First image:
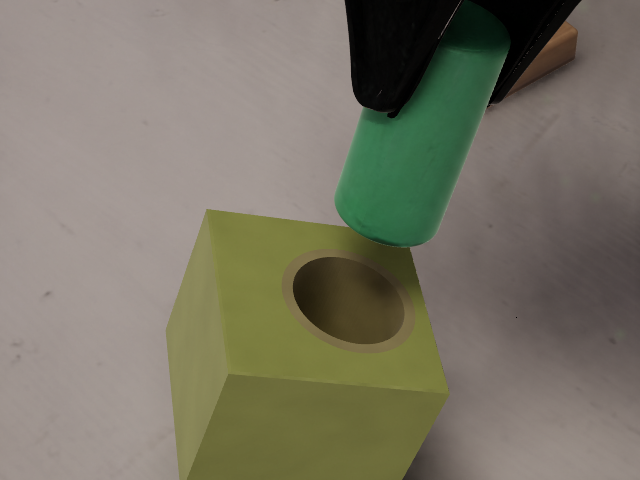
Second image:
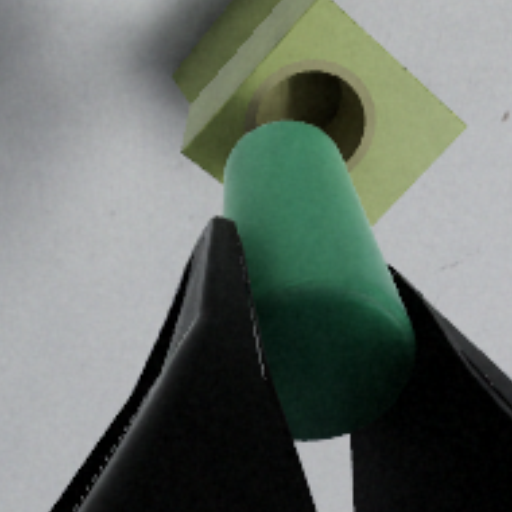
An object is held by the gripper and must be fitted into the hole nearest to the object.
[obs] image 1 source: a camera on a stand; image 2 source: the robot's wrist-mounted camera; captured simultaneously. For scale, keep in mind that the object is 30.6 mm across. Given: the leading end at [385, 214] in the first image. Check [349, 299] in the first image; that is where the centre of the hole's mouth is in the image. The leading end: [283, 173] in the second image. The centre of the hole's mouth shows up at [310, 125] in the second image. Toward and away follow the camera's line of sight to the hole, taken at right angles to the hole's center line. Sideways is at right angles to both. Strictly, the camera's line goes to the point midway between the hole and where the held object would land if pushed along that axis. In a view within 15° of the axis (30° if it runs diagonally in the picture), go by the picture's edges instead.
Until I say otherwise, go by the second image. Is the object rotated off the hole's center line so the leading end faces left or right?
Right

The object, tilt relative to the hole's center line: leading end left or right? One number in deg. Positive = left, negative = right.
-3

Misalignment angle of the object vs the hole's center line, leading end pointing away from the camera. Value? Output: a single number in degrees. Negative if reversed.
-4

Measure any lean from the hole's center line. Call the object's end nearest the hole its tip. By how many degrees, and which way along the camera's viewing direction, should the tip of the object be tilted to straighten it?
4° away from the camera

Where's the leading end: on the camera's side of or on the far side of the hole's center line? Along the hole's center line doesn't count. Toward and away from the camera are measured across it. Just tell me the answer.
Far side

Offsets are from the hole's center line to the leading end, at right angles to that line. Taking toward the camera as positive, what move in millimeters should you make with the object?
0.8 mm
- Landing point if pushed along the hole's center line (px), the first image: [358, 273]
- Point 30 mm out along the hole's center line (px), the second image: [330, 163]
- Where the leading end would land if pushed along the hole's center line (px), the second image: [275, 142]
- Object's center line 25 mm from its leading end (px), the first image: [411, 140]
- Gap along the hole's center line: 23.5 mm
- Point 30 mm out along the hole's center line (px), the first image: [384, 222]
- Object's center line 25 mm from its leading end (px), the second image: [293, 229]

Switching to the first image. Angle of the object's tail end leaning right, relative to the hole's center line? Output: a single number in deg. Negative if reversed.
-4
